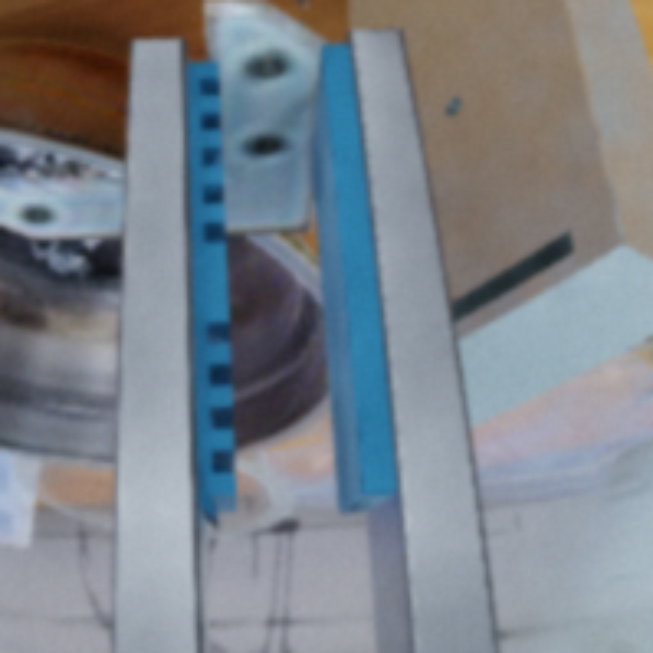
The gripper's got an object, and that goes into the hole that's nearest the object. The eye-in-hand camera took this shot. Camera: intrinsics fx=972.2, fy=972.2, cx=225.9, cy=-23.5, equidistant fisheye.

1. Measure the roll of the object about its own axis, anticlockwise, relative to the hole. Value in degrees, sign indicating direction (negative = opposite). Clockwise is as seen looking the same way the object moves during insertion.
-1
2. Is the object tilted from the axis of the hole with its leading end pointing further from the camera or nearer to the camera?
further
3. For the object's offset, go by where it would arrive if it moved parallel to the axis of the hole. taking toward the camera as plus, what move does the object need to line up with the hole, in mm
-2.2 mm
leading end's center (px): (310, 226)
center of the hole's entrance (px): (472, 301)
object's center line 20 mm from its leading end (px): (203, 176)
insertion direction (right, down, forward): [0.81, 0.49, 0.31]
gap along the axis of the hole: 33.6 mm
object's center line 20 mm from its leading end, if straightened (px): (189, 166)
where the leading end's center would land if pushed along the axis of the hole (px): (479, 307)
